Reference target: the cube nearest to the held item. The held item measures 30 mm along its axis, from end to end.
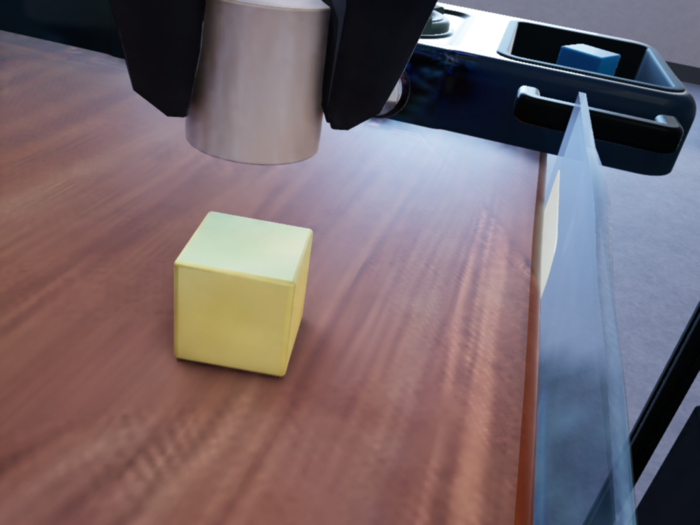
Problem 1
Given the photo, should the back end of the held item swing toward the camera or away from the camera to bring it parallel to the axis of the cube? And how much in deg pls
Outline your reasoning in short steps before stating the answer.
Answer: Lower end at (253, 140)
20 mm back along its center line: (259, 46)
If it were straight, that would be at (259, 47)
The difference has a component of 0.6 px away from the camera
At about 1.19 px/mm, that's 0.6 / 1.19 = 0.5 mm
Its back end leans asin(0.5 / 20) = 1° that way, so its lower end points toward the camera
So: toward, 1 deg
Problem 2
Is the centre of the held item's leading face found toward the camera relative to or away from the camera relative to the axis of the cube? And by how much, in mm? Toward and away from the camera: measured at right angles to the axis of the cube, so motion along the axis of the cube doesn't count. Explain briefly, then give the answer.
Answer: Lower end at (253, 140), cube at (248, 243)
Gap along the axis ≈ 31.9 mm
Pushed straight on, it lands at (244, 263)
Its miss has a component of 19.8 px toward the camera
Scale that way ≈ 2.06 px/mm
Offset = 19.8 / 2.06 = 9.6 mm
So: toward, 9.6 mm
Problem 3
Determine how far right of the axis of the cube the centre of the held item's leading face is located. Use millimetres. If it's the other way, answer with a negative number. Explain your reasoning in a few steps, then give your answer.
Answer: Lower end at (253, 140), cube at (248, 243)
Gap along the axis ≈ 31.9 mm
Pushed straight on, it lands at (244, 263)
Its miss has a component of 2.4 px left
Scale that way ≈ 4.03 px/mm
Offset = 2.4 / 4.03 = 0.6 mm
So: -0.6
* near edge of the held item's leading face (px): (251, 165)
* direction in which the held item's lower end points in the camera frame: [-0.14, 0.86, 0.49]
